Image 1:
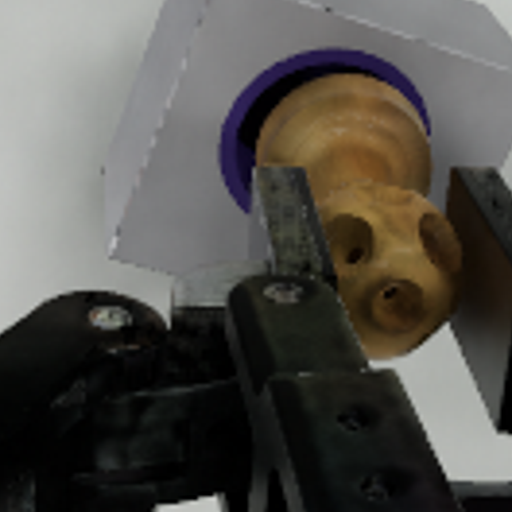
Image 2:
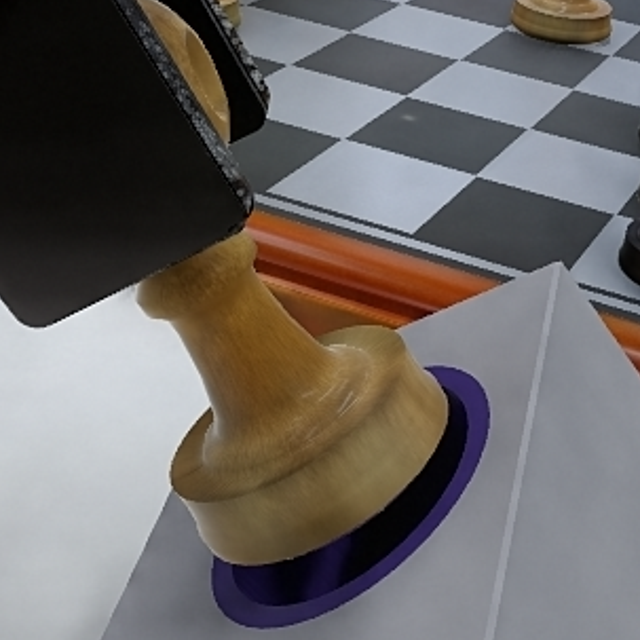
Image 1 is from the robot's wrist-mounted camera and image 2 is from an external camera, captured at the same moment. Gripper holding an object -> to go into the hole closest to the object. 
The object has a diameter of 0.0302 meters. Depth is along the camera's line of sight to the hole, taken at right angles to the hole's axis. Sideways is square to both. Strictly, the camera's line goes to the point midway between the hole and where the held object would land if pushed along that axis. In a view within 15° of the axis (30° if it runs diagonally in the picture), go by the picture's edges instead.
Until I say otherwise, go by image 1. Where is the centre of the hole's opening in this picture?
(325, 147)

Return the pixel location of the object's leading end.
(341, 154)

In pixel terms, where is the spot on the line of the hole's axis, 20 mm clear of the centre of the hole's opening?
(347, 205)

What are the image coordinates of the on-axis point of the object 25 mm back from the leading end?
(363, 215)

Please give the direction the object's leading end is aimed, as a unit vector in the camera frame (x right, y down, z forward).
[0.01, -0.31, 0.95]

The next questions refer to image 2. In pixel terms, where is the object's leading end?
(330, 470)

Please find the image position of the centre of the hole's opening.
(347, 487)

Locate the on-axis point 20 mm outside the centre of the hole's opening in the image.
(234, 366)

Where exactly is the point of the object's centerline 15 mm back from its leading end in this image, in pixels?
(258, 366)

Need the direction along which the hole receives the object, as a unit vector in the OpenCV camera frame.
[0.50, 0.69, 0.52]

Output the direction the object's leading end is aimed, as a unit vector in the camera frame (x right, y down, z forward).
[0.42, 0.77, 0.48]

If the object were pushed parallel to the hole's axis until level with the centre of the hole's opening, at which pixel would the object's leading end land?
(353, 494)

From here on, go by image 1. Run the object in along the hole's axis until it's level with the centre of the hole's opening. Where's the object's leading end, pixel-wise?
(337, 143)

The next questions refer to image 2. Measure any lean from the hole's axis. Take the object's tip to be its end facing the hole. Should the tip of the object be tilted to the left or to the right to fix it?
The tip should be tilted to the right.

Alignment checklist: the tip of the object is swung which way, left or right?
left

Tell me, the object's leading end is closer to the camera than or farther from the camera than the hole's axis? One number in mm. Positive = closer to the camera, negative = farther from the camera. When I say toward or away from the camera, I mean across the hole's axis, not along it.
2.1

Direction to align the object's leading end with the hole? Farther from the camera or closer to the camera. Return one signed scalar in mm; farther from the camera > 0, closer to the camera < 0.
2.1
